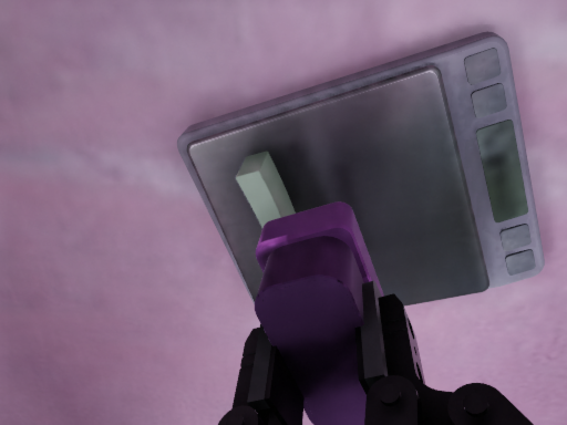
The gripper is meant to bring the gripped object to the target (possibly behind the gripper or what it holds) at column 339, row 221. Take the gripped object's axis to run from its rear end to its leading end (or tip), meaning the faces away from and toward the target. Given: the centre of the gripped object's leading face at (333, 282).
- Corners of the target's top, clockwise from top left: (177, 147), (441, 62), (492, 291), (268, 334)
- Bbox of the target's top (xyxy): [177, 62, 492, 334]
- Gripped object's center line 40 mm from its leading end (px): (326, 362)
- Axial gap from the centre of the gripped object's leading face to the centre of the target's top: 3.0 cm
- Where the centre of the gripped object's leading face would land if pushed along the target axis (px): (336, 239)
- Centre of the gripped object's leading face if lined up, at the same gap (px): (336, 263)
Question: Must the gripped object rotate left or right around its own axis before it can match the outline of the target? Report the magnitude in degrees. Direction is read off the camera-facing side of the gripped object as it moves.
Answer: Right, 1°
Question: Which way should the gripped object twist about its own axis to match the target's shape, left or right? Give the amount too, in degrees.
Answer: Right, 1°
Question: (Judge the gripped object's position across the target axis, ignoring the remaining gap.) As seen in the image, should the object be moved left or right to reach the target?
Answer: Right
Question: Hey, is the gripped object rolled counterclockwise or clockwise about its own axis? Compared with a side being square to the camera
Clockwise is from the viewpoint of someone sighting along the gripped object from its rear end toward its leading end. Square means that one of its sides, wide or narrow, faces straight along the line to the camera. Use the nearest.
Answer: Counterclockwise
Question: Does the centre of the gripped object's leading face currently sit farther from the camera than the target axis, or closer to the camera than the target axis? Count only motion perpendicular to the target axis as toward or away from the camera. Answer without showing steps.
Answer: Farther
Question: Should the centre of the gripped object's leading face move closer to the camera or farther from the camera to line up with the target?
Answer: Closer
